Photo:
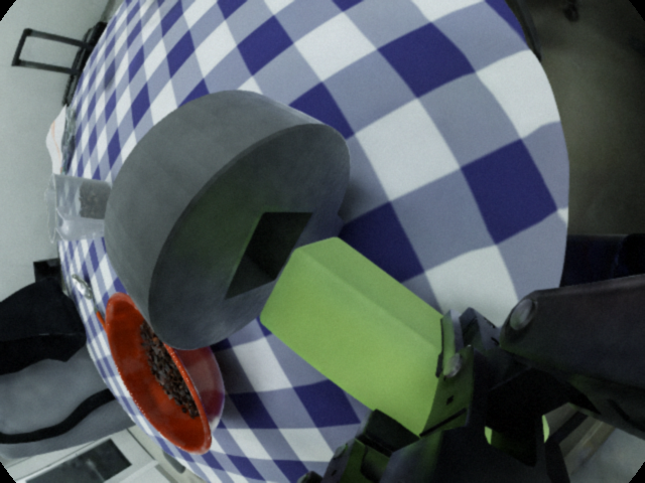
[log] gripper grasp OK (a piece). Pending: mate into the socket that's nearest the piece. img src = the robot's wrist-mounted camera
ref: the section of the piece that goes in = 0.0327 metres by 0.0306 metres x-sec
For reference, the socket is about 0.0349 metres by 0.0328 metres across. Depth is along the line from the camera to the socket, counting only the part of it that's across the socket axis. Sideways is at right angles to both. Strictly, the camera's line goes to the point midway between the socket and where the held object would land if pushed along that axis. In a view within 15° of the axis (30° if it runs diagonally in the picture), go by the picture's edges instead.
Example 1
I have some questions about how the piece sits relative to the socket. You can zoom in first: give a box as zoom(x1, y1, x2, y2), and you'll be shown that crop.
zoom(120, 153, 450, 483)
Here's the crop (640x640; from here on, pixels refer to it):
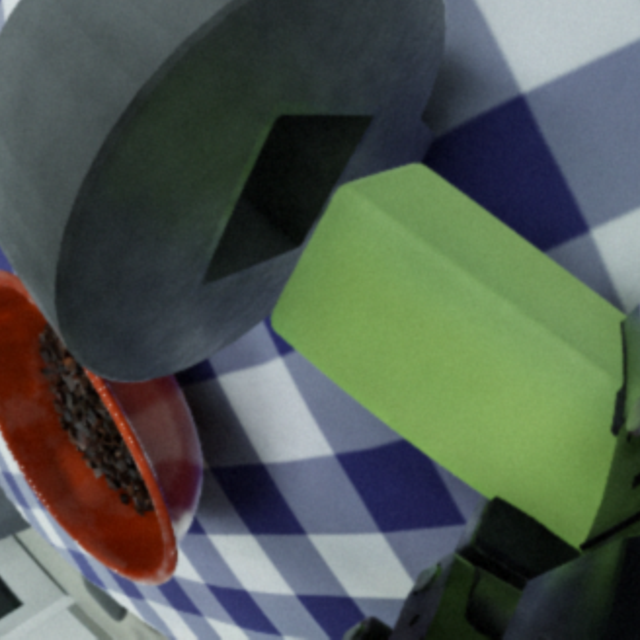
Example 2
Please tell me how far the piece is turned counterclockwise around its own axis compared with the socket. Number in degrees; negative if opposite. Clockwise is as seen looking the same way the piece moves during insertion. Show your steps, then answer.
Across its leading end, its midline runs from [307, 291] to [380, 165]
Matched to the socket, that would run from [306, 292] to [381, 165]
So it's rolled about 2° counterclockwise
So: 2
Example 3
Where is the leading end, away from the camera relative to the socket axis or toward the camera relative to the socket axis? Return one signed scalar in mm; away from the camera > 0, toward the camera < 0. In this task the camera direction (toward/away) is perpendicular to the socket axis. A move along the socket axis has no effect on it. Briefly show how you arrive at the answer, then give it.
Leading end at [341, 233], socket at [291, 195]
Gap along the axis ≈ 10.3 mm
Pushed straight in, it lands at [301, 200]
Its miss has a component of 11.0 px away from the camera
Scale that way ≈ 2.04 px/mm
Offset = 11.0 / 2.04 = 5.4 mm
So: 5.4
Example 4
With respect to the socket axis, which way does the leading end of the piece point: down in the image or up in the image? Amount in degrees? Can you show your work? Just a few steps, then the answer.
Leading end at [341, 233]
50 mm back along its center line: [559, 399]
If it were straight, that would be at [558, 401]
The difference has a component of 2.1 px up in the image
At about 5.68 px/mm, that's 2.1 / 5.68 = 0.4 mm
Its back end leans asin(0.4 / 50) = 0° that way
So: 0°
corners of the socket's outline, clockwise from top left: [277, 115], [376, 112], [300, 246], [197, 289]
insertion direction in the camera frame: [-0.77, -0.58, 0.27]
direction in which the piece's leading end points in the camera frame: [-0.78, -0.57, 0.26]
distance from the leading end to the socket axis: 5.4 mm
